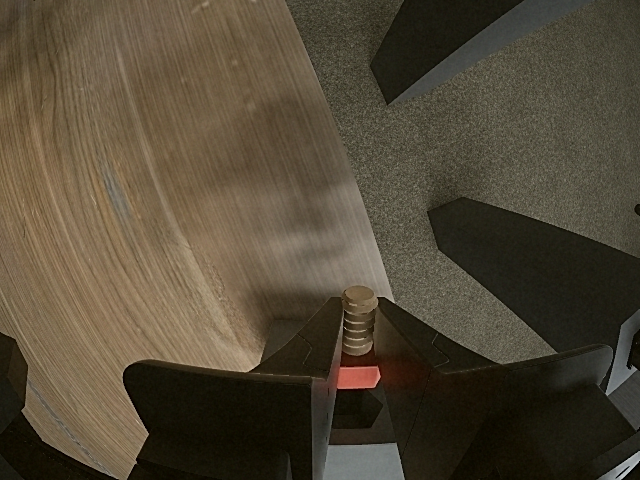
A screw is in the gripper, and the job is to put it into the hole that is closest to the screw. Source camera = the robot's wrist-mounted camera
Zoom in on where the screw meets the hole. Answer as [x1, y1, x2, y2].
[180, 200, 450, 470]
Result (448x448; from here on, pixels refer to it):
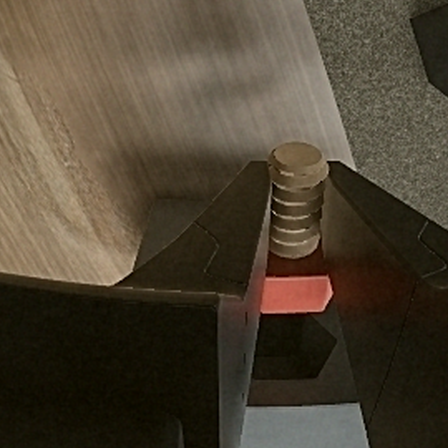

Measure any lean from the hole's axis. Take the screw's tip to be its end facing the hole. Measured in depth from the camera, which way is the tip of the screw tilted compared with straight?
Away from the camera

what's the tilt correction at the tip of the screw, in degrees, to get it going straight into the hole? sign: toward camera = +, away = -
+7°

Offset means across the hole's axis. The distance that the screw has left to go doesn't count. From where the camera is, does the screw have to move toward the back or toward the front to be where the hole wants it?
back

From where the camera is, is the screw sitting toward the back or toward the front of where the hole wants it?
front

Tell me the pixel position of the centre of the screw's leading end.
(287, 276)

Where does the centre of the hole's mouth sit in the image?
(281, 342)

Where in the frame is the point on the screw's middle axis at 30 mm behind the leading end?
(297, 174)

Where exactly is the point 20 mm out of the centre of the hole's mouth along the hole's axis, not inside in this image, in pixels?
(288, 288)

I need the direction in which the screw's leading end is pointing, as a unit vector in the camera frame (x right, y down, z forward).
[-0.01, 0.93, 0.37]

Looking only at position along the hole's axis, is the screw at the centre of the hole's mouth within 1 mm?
No

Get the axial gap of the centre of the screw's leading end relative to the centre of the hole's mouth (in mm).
25.6 mm

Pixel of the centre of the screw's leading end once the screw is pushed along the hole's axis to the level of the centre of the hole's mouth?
(279, 347)

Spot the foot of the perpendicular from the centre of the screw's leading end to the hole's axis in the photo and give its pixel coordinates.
(290, 271)

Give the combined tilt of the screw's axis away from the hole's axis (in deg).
7°
